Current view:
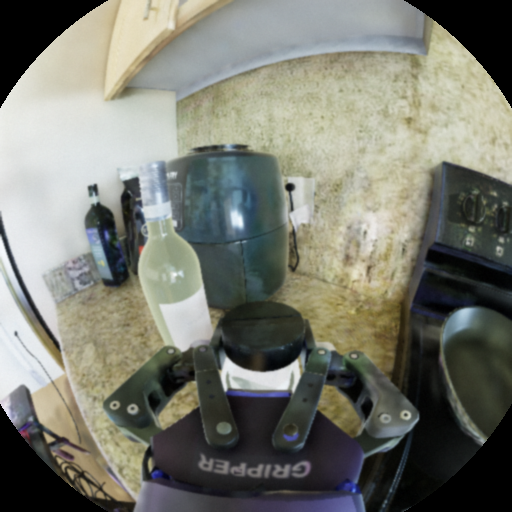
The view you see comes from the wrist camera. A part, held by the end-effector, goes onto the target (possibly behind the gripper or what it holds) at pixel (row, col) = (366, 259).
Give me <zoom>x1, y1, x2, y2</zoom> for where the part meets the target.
<zoom>180, 290, 340, 450</zoom>
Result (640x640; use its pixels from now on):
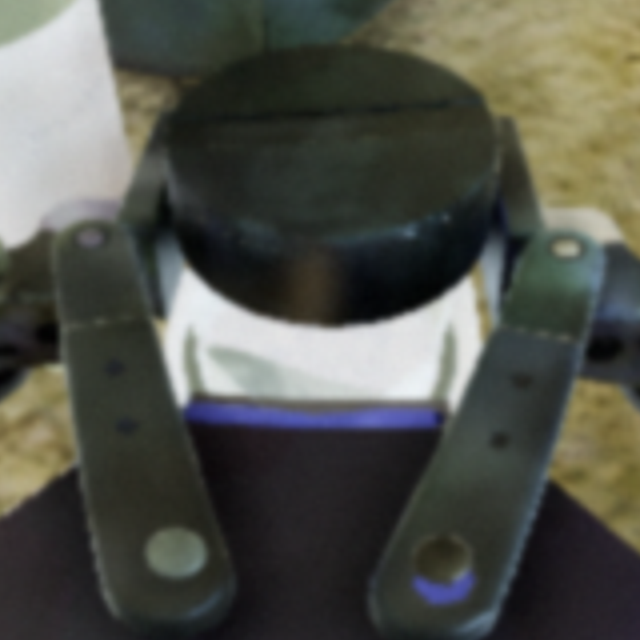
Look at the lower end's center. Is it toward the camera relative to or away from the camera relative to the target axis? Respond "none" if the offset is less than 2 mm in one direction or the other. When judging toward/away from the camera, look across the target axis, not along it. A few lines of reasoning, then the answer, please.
Lower end at [332, 212], target at [319, 304]
Gap along the axis ≈ 20.1 mm
Pushed straight on, it lands at [332, 276]
Its miss has a component of 27.7 px away from the camera
Scale that way ≈ 4.19 px/mm
Offset = 27.7 / 4.19 = 6.6 mm
=> Away
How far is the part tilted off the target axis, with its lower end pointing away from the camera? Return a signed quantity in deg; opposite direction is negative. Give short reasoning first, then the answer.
If it were straight, the part would be seen about 40° from end-on
It's seen about 48° from end-on
Its back end leans 48 - 40 = 8° away from the camera, so its lower end points toward the camera
=> -8
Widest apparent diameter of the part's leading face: 314 px
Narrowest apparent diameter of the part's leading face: 206 px
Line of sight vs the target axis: 33 degrees
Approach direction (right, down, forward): [0.03, 0.90, 0.43]
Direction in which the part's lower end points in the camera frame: [0.02, 0.96, 0.30]
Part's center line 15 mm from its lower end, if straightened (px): [332, 154]
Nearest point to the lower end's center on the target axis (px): [317, 241]
